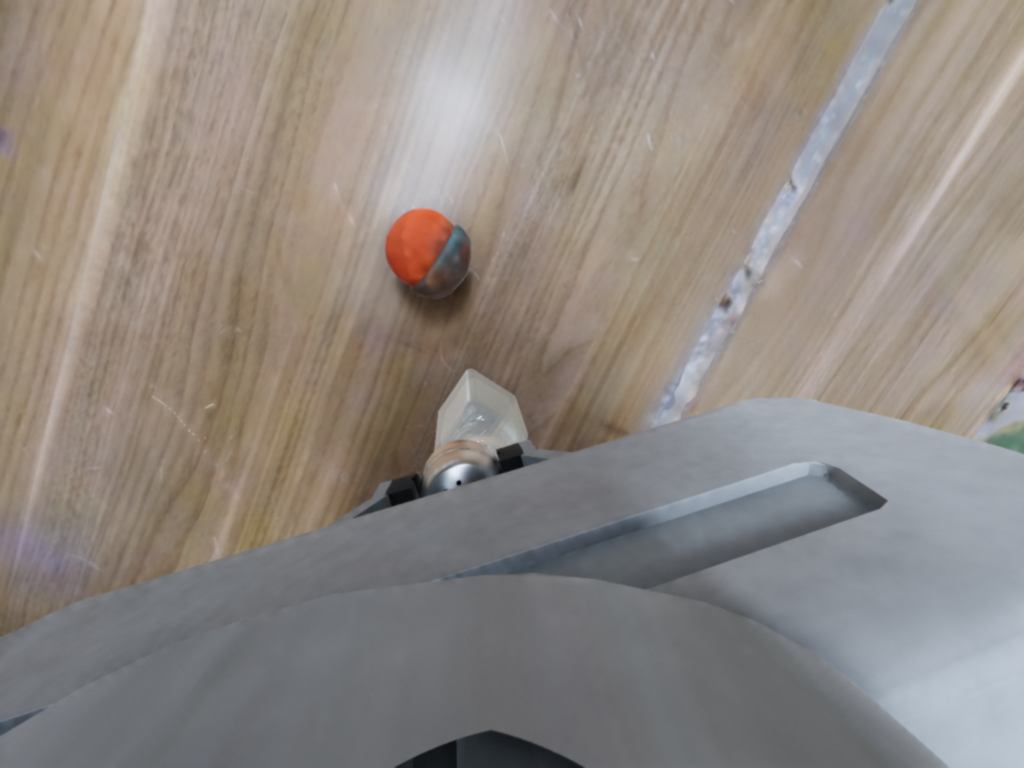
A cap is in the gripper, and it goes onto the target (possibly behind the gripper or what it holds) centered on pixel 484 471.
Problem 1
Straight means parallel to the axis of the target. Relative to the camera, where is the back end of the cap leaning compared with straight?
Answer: Toward the camera
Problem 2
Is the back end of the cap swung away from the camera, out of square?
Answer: No
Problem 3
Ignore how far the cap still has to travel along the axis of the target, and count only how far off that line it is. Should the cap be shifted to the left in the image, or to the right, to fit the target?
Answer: It should be shifted to the right.
